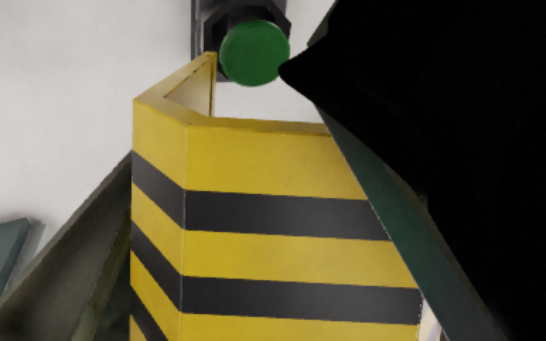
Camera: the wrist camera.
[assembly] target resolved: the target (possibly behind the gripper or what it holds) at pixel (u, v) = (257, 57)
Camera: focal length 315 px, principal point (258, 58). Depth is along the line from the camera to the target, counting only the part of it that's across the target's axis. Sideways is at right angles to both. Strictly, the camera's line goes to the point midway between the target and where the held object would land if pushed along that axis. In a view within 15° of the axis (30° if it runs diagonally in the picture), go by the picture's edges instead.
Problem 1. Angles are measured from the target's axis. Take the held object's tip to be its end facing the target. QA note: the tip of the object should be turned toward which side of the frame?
Left
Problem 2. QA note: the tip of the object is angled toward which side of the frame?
Right
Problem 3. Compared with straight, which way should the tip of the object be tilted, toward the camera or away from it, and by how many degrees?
Toward the camera, 23°
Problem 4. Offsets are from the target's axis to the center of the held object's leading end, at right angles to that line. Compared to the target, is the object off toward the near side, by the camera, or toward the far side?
Toward the far side, 18 mm.
